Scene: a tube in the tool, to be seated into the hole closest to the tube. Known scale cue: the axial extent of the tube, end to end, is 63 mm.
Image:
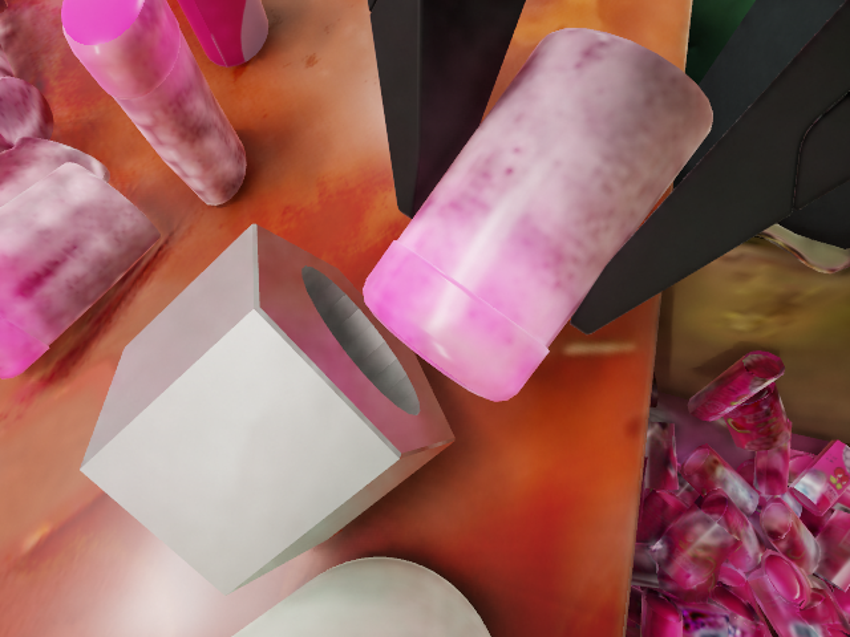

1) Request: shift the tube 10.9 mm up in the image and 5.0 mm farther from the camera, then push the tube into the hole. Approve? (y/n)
No. Tilt the tube's rear end 14° down in the image and 4° closer to the camera, pivoting on its leading end. Then make that move, and guide it straight in.

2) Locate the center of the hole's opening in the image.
(361, 336)

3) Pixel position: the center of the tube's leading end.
(423, 353)

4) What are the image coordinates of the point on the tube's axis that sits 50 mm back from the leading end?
(579, 141)

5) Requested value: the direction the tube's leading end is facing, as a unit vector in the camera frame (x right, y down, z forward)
[-0.59, 0.81, 0.07]

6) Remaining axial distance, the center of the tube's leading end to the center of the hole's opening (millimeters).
9.1 mm

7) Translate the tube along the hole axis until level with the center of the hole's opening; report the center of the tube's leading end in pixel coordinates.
(389, 381)

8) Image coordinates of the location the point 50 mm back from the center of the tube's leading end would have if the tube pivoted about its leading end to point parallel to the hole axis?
(634, 179)
